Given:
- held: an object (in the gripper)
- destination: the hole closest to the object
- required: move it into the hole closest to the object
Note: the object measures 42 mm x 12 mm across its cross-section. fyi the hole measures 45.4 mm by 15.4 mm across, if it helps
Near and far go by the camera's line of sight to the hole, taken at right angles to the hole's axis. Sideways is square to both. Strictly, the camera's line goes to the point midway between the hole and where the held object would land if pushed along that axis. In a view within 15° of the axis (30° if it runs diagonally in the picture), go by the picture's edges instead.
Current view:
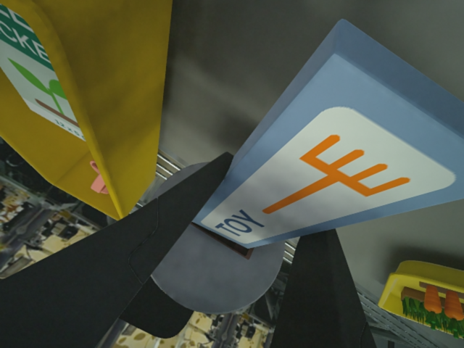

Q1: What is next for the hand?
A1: Roll the object 6° clockwise, as seen from its rear end. Then push it straight in.

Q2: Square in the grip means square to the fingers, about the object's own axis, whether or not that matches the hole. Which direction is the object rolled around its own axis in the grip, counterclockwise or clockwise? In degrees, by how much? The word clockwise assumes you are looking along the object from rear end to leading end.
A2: Counterclockwise, 5°
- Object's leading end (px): (222, 226)
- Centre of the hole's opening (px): (221, 227)
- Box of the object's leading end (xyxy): [189, 203, 253, 249]
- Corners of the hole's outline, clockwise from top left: (198, 199), (254, 235), (245, 256), (185, 219)
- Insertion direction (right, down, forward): [-0.34, 0.39, 0.85]
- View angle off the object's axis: 21°
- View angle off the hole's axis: 20°
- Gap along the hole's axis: 3.4 mm
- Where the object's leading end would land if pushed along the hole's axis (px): (221, 227)
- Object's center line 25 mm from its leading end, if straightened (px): (236, 217)
